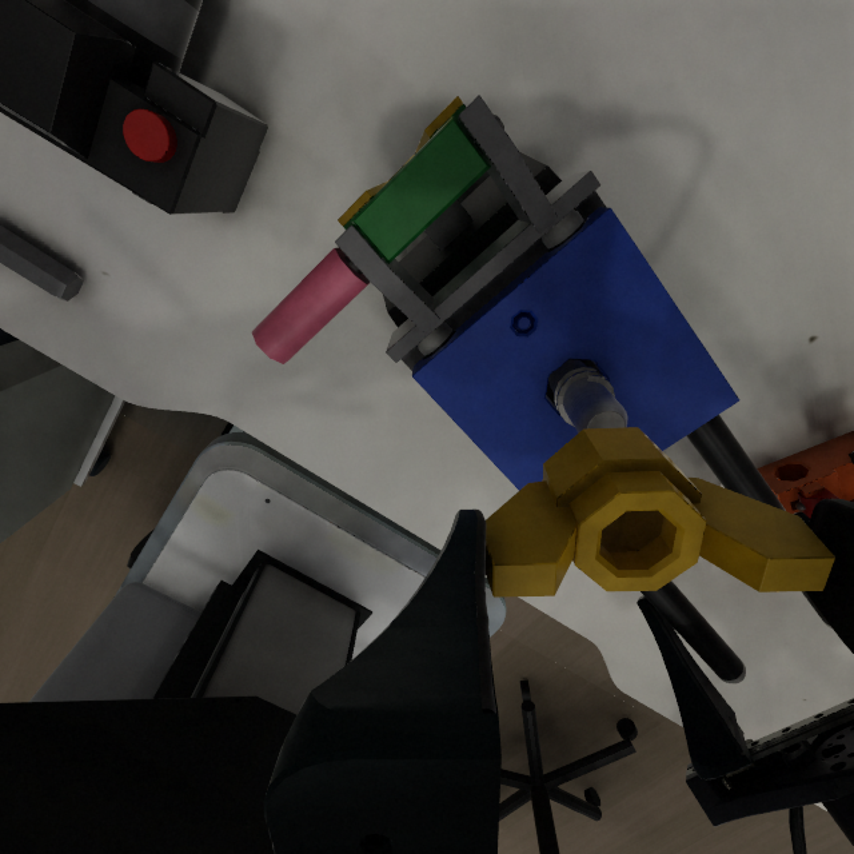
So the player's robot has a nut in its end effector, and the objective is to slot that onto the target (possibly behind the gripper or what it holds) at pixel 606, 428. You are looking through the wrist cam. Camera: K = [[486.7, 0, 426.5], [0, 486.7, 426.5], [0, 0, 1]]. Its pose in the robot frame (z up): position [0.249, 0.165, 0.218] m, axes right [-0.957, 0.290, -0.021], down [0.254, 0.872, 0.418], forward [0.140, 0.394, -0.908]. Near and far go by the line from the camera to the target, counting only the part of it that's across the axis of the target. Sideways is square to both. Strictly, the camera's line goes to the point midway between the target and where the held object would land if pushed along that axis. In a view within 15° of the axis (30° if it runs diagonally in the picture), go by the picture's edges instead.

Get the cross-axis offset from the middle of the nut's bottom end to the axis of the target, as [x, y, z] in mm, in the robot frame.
[-8.3, -4.1, 0.0]
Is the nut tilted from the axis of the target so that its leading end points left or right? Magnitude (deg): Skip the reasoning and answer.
0 deg
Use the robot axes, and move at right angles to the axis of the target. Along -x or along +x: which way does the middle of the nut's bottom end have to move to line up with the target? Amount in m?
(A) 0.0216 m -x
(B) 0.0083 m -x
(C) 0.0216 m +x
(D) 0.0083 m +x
B
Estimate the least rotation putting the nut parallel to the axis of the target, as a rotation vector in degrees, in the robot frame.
[0, 0, 0]
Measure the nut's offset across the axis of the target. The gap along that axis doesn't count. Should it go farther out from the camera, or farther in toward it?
Farther in toward the camera, 1.1 mm.
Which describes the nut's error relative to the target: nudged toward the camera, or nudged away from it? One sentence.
It's nudged away from the camera.
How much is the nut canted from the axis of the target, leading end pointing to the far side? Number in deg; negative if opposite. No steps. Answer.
1
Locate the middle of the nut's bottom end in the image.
[603, 482]
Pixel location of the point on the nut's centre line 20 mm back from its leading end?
[628, 526]
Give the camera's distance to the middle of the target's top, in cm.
16.3 cm
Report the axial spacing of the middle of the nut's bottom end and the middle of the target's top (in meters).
0.0226
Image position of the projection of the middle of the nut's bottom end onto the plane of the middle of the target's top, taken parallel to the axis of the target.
[581, 445]
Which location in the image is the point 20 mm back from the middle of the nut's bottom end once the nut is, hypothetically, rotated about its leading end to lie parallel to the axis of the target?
[629, 526]
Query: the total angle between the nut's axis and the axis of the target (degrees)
1
